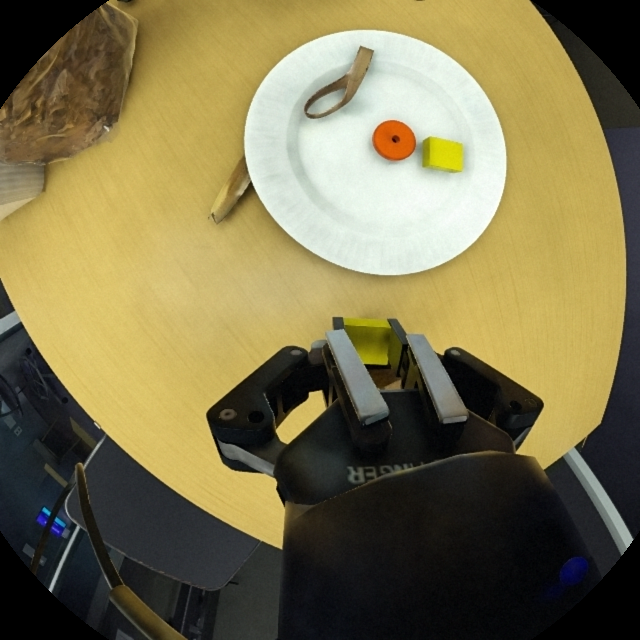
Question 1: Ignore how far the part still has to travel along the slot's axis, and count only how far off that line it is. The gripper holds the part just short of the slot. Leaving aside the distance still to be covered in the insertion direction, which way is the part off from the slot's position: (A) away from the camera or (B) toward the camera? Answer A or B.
B

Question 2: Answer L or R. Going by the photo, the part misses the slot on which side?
L

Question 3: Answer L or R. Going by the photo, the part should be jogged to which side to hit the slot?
R

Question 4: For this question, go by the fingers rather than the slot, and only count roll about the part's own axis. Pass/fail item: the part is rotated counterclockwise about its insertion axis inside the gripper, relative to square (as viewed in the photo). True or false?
False

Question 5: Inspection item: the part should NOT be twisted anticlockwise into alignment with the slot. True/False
False
